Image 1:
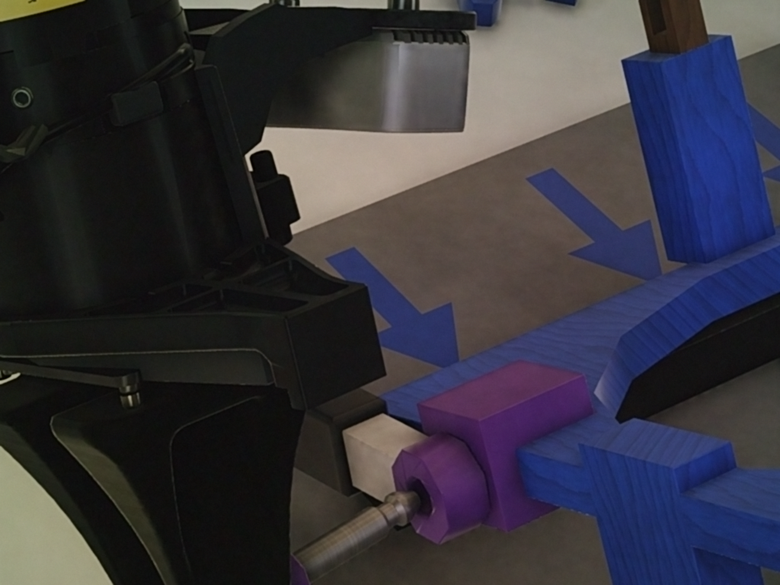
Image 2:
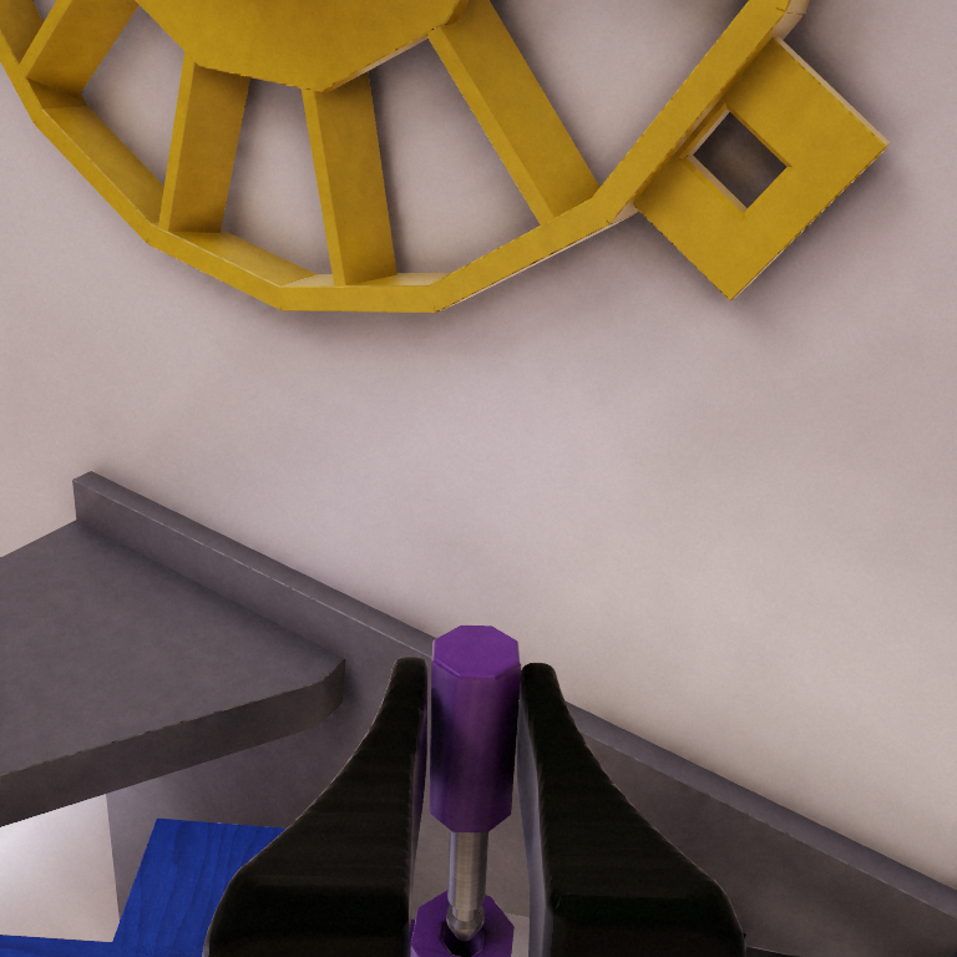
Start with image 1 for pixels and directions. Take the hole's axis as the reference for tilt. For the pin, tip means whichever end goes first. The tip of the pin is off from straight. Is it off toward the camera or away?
away
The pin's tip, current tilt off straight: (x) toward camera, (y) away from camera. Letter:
y
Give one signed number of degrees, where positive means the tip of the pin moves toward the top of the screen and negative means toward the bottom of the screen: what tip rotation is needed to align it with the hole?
-5
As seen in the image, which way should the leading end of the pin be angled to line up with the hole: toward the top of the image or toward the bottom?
bottom
